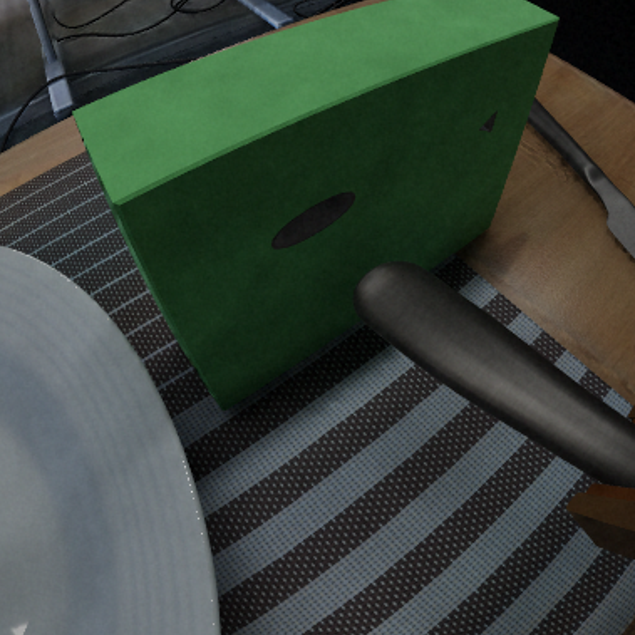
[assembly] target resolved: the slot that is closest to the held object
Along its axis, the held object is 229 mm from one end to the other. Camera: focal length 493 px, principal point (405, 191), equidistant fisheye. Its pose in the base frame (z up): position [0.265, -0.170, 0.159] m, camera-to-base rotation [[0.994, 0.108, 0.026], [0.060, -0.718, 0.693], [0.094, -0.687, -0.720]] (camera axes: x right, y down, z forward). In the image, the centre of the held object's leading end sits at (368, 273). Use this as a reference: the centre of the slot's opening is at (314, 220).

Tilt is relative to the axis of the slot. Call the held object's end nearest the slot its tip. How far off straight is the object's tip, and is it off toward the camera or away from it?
5°, away from the camera
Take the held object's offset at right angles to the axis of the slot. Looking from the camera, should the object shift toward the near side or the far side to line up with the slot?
Near side
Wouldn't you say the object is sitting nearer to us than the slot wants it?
No
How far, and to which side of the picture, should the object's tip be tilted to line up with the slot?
6° to the right
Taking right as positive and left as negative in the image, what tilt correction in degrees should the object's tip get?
6°
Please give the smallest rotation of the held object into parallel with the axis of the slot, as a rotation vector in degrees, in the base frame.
[5, 5, -3]
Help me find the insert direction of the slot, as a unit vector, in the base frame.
[-0.72, 0.69, 0.00]
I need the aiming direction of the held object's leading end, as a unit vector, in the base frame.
[-0.75, 0.64, -0.13]
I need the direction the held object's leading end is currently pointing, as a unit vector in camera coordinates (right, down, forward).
[-0.72, -0.46, 0.52]
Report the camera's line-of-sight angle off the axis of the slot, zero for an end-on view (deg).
57°
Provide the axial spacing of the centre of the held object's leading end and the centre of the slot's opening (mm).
17 mm
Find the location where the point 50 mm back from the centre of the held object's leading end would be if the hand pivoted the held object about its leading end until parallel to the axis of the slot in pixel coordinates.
(531, 428)
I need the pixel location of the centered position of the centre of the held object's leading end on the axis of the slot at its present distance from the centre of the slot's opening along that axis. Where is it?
(360, 266)
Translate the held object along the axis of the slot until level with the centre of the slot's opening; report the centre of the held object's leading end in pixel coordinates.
(324, 228)
